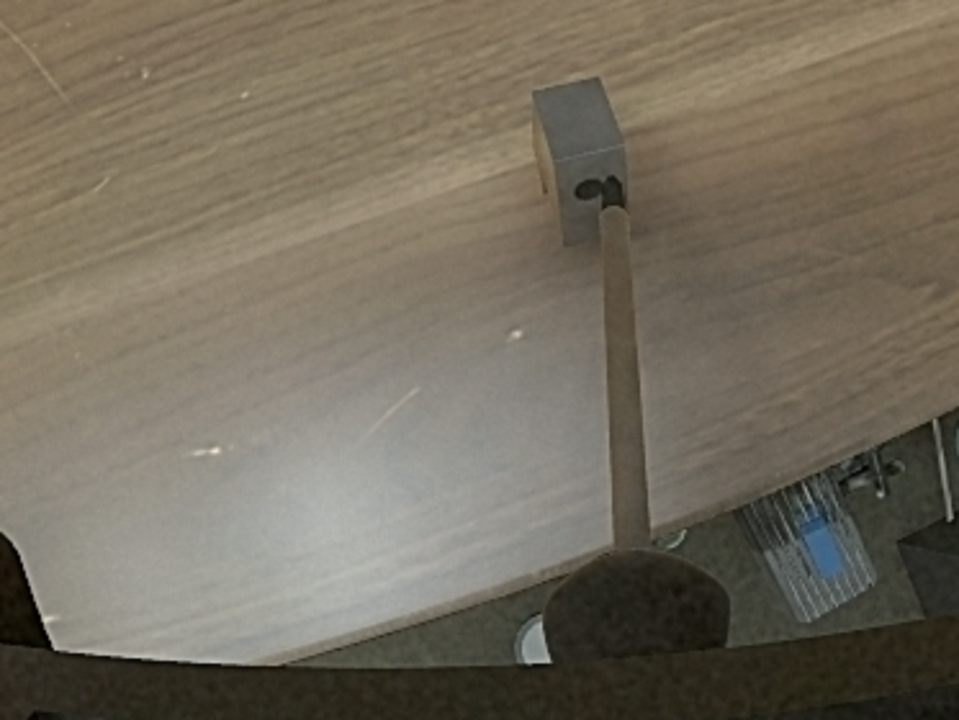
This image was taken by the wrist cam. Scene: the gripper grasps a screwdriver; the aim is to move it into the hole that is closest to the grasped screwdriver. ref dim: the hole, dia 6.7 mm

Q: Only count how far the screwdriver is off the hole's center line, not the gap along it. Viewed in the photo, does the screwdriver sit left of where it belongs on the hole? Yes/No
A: No
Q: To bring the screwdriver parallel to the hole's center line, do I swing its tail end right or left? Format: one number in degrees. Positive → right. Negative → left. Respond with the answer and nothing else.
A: 10
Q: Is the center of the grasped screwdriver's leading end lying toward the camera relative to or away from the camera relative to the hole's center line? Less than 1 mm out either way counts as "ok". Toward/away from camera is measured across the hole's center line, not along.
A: toward
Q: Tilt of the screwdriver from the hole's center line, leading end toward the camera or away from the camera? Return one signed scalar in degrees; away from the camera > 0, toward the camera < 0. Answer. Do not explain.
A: 13
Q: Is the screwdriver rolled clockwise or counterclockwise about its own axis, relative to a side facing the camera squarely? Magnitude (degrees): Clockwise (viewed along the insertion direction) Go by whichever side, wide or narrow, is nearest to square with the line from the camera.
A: Can't tell exactly from this view: probably between 13° clockwise and 23° counterclockwise. A closer look or another angle would help.
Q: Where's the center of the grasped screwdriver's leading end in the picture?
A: (611, 177)
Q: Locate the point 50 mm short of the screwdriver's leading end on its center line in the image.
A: (620, 337)
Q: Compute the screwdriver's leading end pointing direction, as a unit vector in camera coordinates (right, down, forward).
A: [0.00, -0.57, 0.82]
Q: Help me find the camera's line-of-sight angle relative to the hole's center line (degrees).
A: 50°
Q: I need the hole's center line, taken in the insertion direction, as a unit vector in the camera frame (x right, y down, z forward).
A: [-0.23, -0.69, 0.69]
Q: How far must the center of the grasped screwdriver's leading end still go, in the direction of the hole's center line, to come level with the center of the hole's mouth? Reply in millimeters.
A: 2.6 mm
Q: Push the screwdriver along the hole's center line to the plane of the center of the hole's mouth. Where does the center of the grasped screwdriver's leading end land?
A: (608, 169)
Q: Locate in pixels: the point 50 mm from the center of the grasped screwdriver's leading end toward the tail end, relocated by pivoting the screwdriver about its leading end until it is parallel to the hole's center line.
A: (676, 358)
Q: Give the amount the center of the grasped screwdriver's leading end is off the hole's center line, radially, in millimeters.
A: 7.4 mm
